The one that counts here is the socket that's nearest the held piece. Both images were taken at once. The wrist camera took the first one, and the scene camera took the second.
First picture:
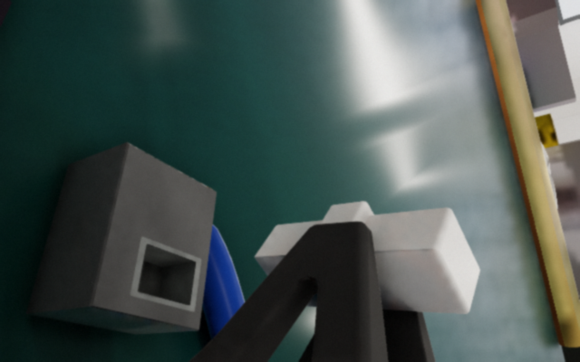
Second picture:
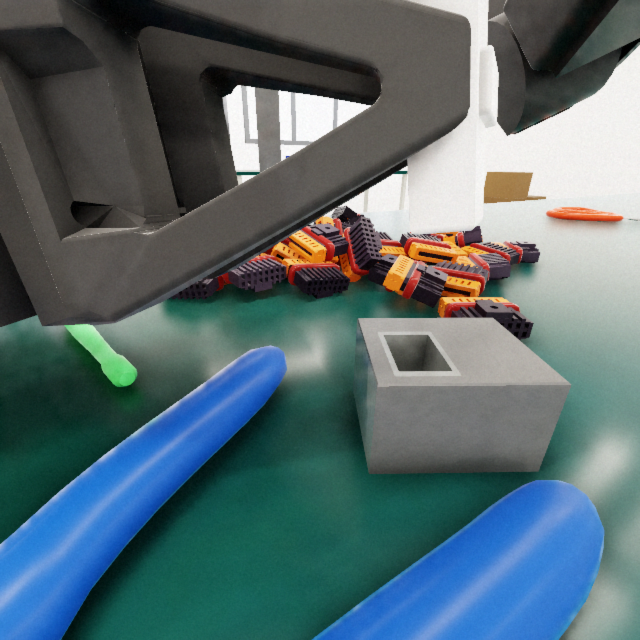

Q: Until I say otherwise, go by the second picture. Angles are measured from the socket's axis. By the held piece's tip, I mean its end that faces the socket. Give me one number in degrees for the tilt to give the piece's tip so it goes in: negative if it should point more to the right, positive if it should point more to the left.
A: +9°
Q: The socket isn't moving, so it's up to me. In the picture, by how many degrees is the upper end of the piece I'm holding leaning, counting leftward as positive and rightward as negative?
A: 9°
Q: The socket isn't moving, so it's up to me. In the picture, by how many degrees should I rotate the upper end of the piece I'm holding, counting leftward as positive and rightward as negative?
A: -9°
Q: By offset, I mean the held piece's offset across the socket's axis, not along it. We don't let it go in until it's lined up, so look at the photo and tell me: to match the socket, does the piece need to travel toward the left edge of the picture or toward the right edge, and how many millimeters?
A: Toward the left edge, 3.4 mm
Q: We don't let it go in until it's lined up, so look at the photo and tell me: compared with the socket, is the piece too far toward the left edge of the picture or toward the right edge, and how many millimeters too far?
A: Toward the right edge, 3.4 mm
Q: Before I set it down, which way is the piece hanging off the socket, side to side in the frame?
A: Right
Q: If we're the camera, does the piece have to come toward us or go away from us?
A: away from us
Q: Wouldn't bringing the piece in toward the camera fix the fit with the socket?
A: No
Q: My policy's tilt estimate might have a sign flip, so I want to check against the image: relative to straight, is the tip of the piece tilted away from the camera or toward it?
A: The tip is tilted toward the camera.
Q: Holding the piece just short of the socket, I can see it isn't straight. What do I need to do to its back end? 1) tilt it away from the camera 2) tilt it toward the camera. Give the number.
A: 2
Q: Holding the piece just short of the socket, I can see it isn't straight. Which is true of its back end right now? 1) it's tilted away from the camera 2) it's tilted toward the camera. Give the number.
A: 1
